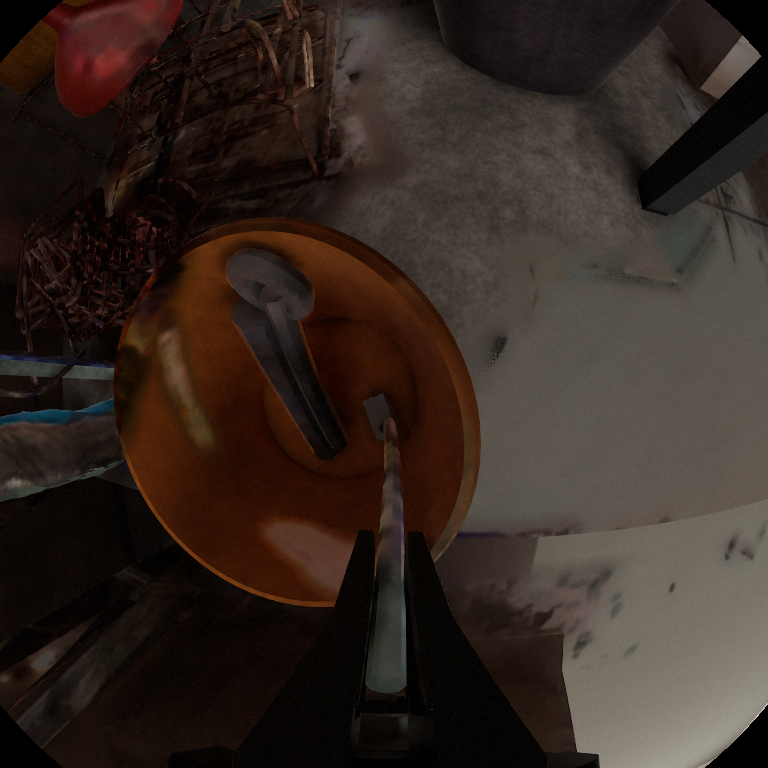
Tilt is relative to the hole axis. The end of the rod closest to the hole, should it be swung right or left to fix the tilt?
It should be swung right.
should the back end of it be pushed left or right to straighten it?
left
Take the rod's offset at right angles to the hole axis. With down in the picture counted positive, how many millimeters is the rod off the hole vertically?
-5.1 mm
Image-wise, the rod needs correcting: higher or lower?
Lower
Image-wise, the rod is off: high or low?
High
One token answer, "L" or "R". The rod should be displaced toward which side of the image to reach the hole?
L
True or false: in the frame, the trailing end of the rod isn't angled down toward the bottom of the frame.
False
